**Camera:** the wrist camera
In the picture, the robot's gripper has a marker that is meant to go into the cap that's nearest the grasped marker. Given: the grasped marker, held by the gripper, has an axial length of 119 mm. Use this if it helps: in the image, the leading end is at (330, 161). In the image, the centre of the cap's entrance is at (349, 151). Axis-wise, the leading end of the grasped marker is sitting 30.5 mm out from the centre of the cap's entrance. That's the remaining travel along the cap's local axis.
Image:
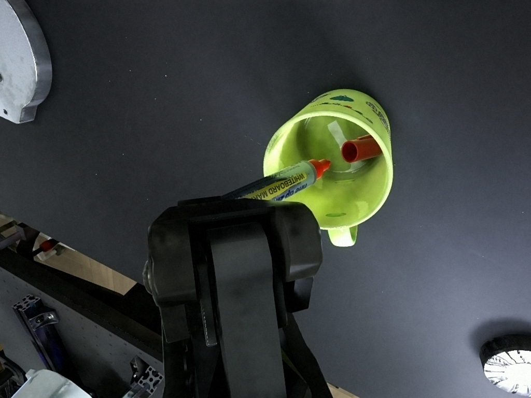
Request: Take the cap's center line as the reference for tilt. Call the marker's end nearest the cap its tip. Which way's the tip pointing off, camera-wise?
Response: Away from the camera.
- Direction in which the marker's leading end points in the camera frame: [0.72, -0.36, 0.59]
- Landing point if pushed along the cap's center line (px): (357, 155)
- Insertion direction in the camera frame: [0.82, -0.22, 0.52]
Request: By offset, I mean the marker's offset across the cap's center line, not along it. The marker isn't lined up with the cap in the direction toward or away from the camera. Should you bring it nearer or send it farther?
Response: Farther
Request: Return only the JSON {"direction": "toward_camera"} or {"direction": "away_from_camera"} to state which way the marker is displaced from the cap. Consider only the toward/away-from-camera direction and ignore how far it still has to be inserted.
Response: {"direction": "toward_camera"}
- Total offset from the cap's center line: 8.5 mm
